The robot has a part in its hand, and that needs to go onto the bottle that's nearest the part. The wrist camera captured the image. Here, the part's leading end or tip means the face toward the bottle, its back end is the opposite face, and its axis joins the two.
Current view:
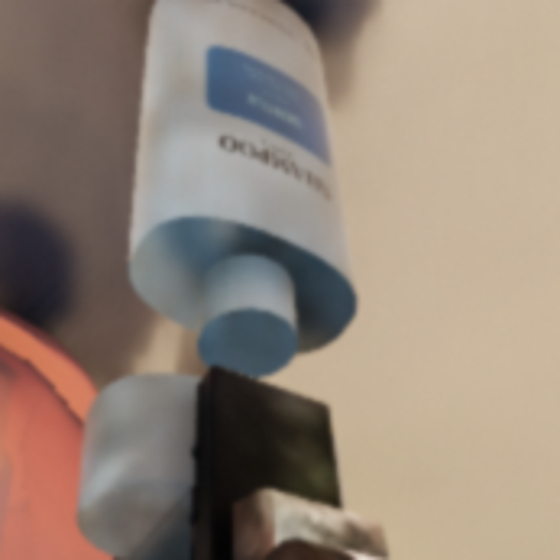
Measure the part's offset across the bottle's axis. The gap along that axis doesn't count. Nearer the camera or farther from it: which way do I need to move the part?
Nearer the camera.
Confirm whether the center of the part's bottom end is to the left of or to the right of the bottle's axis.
Left
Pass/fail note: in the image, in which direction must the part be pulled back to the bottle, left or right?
Right
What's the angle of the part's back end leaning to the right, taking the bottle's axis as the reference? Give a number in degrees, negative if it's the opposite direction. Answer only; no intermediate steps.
0
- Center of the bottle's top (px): (247, 345)
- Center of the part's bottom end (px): (215, 440)
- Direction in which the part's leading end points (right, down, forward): [-0.02, -0.79, 0.61]
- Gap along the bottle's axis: 17.1 mm
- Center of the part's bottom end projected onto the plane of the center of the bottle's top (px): (214, 368)
